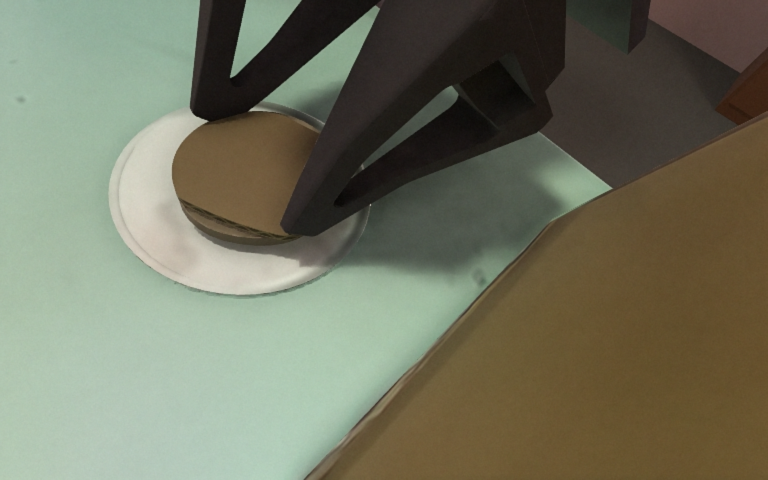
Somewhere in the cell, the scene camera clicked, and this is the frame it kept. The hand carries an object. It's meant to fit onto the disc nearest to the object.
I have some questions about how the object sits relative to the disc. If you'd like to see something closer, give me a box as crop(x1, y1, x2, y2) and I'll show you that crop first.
crop(50, 10, 420, 380)
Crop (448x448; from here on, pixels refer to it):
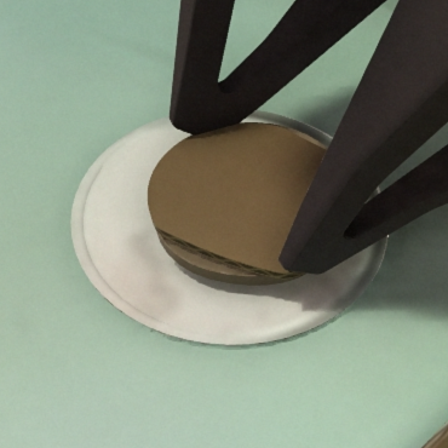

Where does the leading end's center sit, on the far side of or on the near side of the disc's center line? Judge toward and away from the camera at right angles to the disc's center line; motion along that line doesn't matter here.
near side

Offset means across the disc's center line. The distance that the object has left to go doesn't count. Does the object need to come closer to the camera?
No.

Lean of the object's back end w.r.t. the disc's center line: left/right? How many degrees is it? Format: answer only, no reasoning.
right, 0.7°

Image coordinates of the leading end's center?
(257, 199)

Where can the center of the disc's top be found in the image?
(254, 190)

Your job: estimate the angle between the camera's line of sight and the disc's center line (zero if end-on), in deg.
42.5°

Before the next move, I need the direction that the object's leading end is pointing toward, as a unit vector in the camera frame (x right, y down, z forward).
[-0.22, 0.54, 0.81]

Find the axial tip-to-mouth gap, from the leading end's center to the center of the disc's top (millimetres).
2 mm

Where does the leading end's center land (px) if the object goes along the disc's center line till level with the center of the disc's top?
(258, 202)
